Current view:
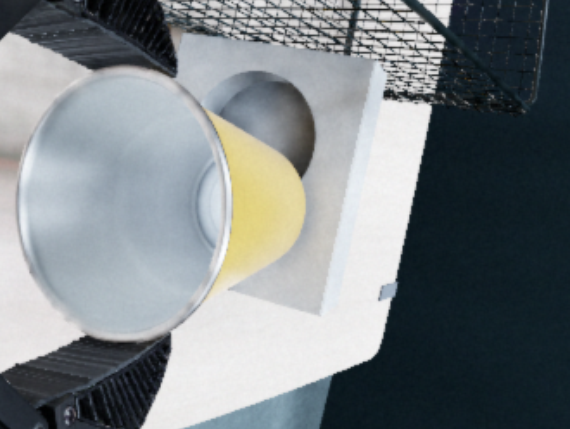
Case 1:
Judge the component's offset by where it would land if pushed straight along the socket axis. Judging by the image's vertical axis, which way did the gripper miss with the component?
Down

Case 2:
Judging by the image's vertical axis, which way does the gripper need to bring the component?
Up

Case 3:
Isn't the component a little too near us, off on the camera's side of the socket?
Yes

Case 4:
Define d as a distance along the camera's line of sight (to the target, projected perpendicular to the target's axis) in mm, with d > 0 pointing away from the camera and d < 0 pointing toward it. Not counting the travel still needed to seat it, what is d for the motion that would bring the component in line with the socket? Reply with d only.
6

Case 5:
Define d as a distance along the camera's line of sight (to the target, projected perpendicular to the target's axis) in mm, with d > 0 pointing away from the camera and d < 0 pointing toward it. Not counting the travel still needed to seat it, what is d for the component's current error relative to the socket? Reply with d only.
-6
